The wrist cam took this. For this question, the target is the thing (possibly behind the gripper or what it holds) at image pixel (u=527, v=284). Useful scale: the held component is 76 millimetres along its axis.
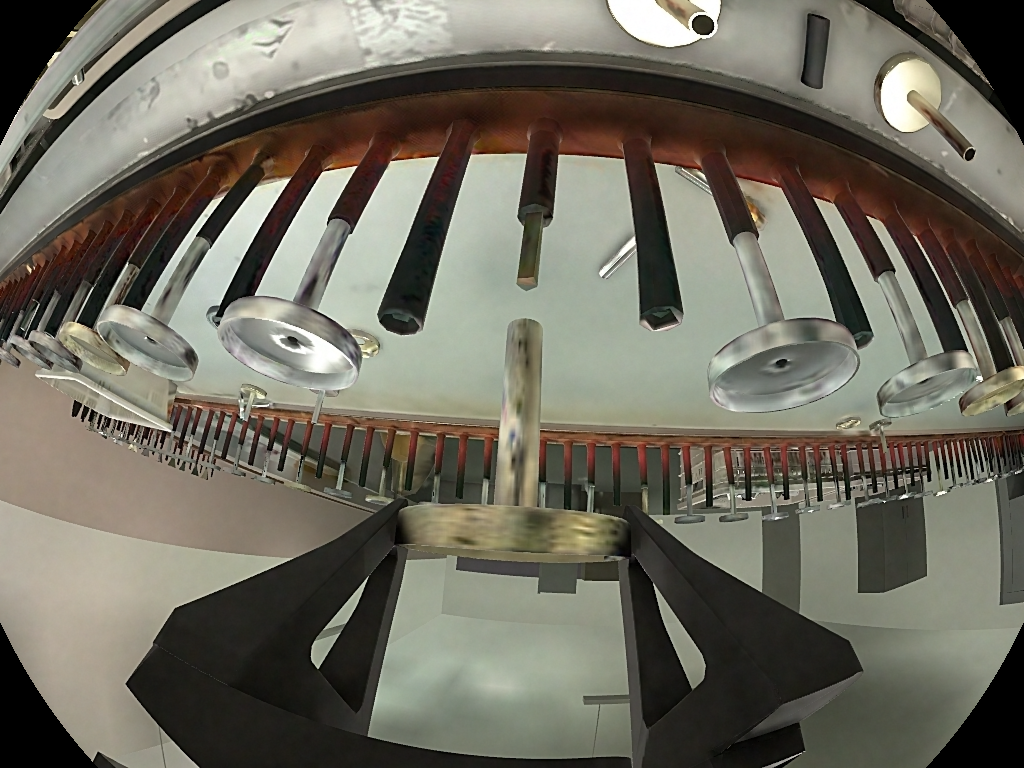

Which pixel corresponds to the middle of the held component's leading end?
(525, 329)

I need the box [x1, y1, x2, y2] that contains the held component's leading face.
[507, 318, 542, 339]

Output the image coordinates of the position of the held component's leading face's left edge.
(507, 328)

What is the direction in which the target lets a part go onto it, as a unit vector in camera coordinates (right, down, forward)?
[0.08, -0.91, 0.41]

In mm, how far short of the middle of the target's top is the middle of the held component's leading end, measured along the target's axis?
21.5 mm

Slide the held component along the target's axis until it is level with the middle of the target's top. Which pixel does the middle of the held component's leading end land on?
(528, 281)

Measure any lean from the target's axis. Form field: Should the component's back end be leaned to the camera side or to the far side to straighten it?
The back end should be leaned 4° to the far side.

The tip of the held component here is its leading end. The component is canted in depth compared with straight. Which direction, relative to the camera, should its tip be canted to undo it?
Toward the camera

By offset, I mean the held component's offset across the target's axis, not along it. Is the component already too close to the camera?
Yes

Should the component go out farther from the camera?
Yes

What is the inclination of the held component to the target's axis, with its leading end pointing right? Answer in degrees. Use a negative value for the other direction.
-1

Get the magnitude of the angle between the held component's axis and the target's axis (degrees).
4 deg
